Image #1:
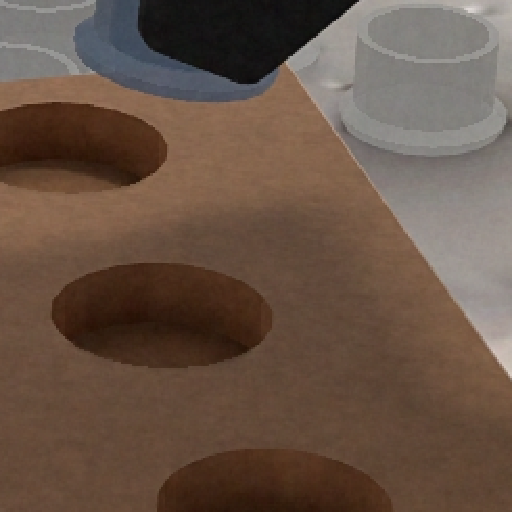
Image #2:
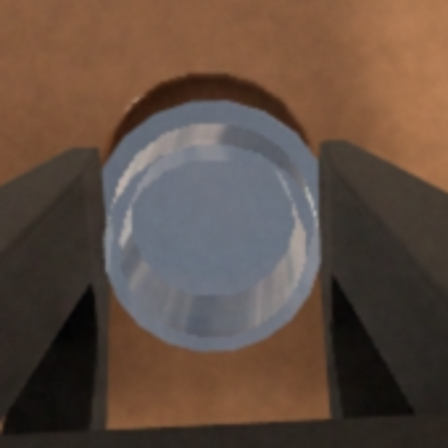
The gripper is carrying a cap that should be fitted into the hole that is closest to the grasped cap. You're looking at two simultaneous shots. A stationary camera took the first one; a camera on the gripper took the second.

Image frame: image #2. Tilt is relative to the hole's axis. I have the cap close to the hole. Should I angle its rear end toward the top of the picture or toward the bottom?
Top
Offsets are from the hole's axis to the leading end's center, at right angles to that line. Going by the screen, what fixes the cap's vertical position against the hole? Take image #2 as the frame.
Bring it higher
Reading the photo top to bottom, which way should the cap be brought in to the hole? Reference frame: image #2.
Toward the top
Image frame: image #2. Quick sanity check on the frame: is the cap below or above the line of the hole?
Below
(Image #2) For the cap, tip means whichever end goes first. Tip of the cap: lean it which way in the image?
Right
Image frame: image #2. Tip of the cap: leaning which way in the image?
Left
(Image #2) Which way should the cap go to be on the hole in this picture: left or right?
left
